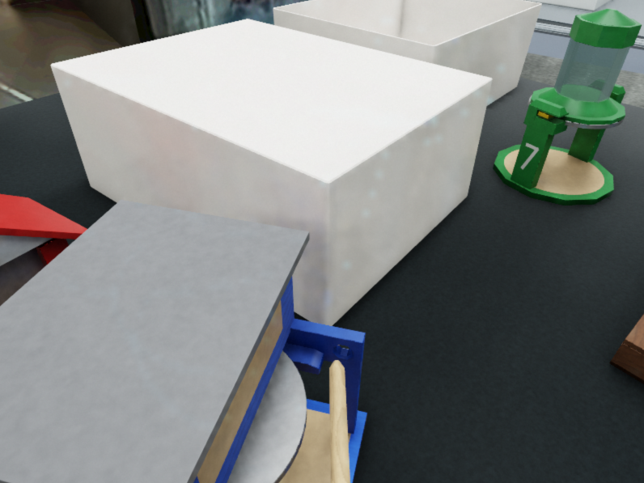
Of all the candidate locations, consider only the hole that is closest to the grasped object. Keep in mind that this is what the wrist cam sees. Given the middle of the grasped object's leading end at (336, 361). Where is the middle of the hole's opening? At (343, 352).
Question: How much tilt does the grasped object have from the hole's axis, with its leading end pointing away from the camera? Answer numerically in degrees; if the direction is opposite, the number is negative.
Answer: 9

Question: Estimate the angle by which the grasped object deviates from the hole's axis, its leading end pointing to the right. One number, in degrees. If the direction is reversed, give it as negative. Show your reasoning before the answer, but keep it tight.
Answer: Leading end at (336, 361)
50 mm back along its center line: (339, 446)
If it were straight, that would be at (310, 450)
The difference has a component of 26.1 px to the right
At about 2.25 px/mm, that's 26.1 / 2.25 = 11.6 mm
Its rear end leans asin(11.6 / 50) = 13° that way, so its leading end points to the left
Answer: -13

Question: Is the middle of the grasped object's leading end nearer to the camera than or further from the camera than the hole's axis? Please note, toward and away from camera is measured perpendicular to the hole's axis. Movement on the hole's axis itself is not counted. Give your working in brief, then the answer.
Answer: Leading end at (336, 361), hole at (343, 352)
Gap along the axis ≈ 14.8 mm
Pushed straight in, it lands at (342, 340)
Its miss has a component of 10.7 px nearer to the camera
Scale that way ≈ 1.1 px/mm
Offset = 10.7 / 1.1 = 9.7 mm
Answer: nearer
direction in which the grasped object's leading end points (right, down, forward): [-0.03, -0.54, 0.84]
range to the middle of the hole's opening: 26.6 cm
